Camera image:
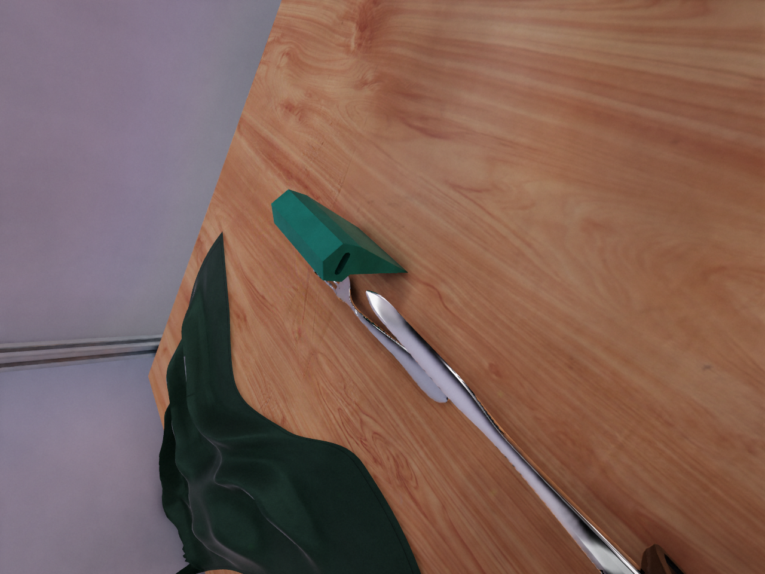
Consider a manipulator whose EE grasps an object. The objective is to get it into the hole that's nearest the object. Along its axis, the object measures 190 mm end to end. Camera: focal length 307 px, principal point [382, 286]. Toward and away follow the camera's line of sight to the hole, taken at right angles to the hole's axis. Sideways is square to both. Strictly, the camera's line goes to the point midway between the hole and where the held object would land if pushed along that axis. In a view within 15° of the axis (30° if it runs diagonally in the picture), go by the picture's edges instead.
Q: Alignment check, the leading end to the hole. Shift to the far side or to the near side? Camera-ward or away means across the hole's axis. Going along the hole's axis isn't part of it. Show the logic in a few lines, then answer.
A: Leading end at [366, 291], hole at [342, 263]
Gap along the axis ≈ 14.3 mm
Pushed straight in, it lands at [352, 276]
Its miss has a component of 16.3 px to the far side
Scale that way ≈ 1.09 px/mm
Offset = 16.3 / 1.09 = 15.0 mm
So: near side
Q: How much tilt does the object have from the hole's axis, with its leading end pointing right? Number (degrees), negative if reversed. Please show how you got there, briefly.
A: Leading end at [366, 291]
50 mm back along its center line: [425, 357]
If it were straight, that would be at [427, 355]
The difference has a component of 1.9 px left
At about 2.09 px/mm, that's 1.9 / 2.09 = 0.9 mm
Its rear end leans asin(0.9 / 50) = 1° that way, so its leading end points right
So: 1
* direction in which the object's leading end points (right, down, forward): [-0.59, -0.62, 0.51]
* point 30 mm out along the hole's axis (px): [374, 298]
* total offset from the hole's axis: 15.0 mm
